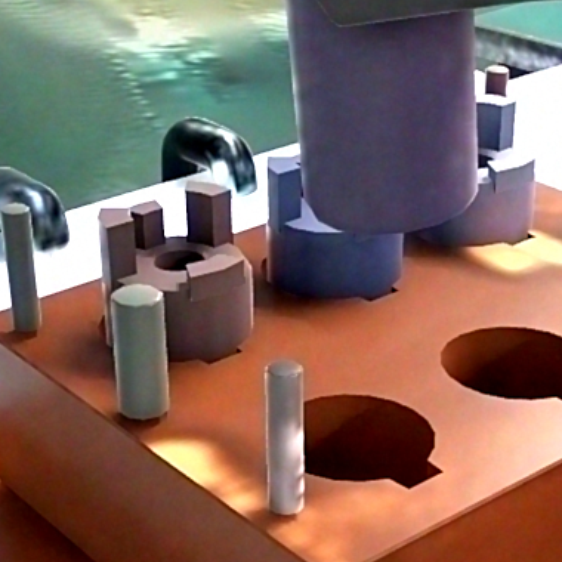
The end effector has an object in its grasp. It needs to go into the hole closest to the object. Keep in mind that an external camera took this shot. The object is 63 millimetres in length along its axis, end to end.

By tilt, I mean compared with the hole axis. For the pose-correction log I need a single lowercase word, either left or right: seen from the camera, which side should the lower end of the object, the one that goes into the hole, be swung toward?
left
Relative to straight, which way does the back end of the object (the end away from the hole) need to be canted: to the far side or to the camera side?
Far side
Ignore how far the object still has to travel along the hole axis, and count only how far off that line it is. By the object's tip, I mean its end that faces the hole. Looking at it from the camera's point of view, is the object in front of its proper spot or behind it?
behind
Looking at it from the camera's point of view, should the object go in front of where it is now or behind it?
front
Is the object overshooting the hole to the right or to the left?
right
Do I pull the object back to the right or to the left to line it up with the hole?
left
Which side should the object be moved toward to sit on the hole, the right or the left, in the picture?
left
